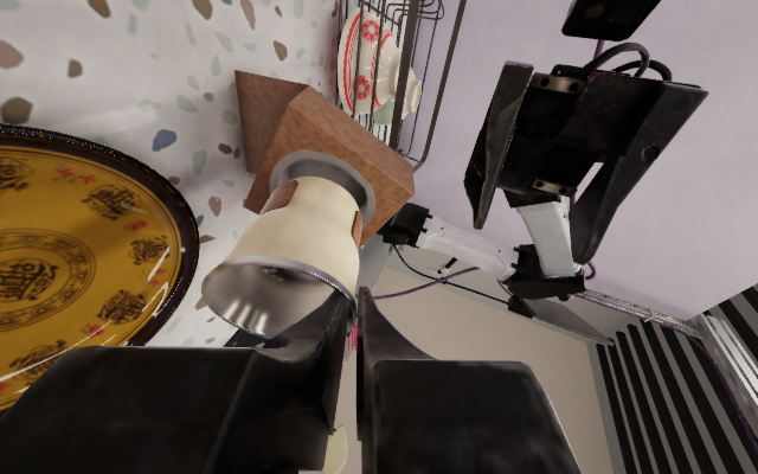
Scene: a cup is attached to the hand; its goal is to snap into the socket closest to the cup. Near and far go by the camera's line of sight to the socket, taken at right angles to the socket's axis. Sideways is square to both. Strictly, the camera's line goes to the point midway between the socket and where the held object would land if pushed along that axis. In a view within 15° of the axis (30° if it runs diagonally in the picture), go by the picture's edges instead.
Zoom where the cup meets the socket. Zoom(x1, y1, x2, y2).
zoom(160, 60, 430, 330)
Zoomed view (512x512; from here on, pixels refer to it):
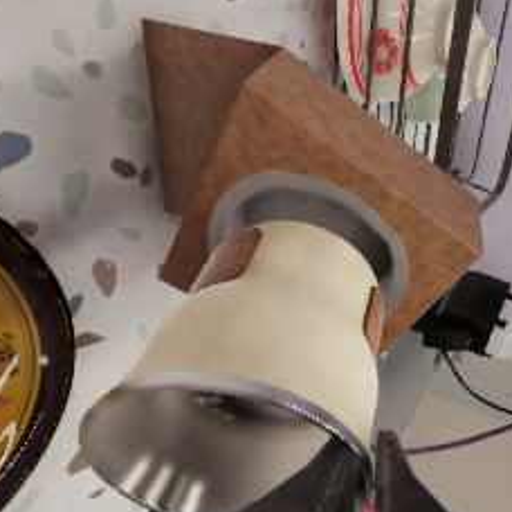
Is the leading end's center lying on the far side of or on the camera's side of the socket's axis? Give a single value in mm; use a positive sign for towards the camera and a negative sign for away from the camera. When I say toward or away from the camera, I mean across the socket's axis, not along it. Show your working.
Leading end at (301, 290), socket at (309, 265)
Gap along the axis ≈ 11.7 mm
Pushed straight in, it lands at (307, 273)
Its miss has a component of 7.7 px away from the camera
Scale that way ≈ 1.88 px/mm
Offset = 7.7 / 1.88 = 4.1 mm
Answer: -4.1
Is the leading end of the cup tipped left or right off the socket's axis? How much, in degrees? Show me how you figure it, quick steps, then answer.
Leading end at (301, 290)
50 mm back along its center line: (266, 384)
If it were straight, that would be at (264, 383)
The difference has a component of 2.9 px right
At about 3.17 px/mm, that's 2.9 / 3.17 = 0.9 mm
Its rear end leans asin(0.9 / 50) = 1° that way, so its leading end points left
Answer: left, 1°
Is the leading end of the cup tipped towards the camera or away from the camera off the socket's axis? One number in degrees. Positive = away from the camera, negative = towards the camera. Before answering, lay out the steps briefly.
Leading end at (301, 290)
50 mm back along its center line: (266, 384)
If it were straight, that would be at (264, 383)
The difference has a component of 0.5 px away from the camera
At about 1.93 px/mm, that's 0.5 / 1.93 = 0.3 mm
Its rear end leans asin(0.3 / 50) = 0° that way
Answer: 0
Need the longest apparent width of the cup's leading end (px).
164 px
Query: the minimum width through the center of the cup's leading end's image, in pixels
121 px
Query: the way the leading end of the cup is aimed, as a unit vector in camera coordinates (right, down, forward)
[0.05, -0.68, 0.73]
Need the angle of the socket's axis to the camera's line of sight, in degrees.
37°
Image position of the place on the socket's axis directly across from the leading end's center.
(302, 282)
